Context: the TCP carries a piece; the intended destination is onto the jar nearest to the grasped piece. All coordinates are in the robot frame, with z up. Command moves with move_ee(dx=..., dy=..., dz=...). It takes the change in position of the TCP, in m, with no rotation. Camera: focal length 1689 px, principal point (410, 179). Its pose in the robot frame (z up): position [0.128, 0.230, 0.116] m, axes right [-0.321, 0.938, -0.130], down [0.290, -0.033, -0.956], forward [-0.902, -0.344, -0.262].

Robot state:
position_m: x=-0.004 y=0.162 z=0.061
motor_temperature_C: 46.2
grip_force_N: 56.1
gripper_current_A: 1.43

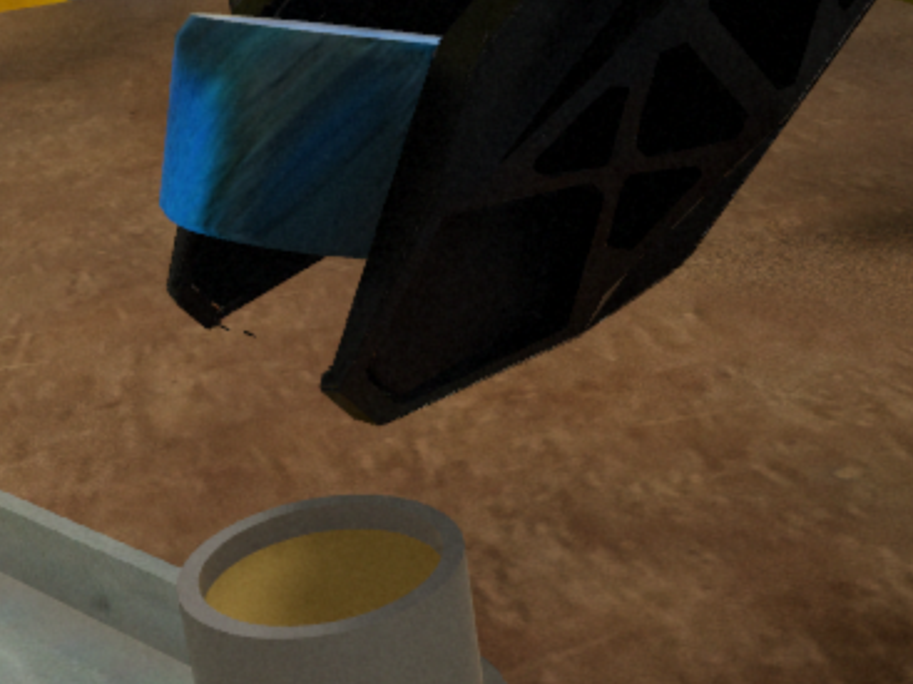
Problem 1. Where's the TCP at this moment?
x=-0.004 y=0.162 z=0.061

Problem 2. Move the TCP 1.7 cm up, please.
move_ee(dx=0.000, dy=0.000, dz=0.017)
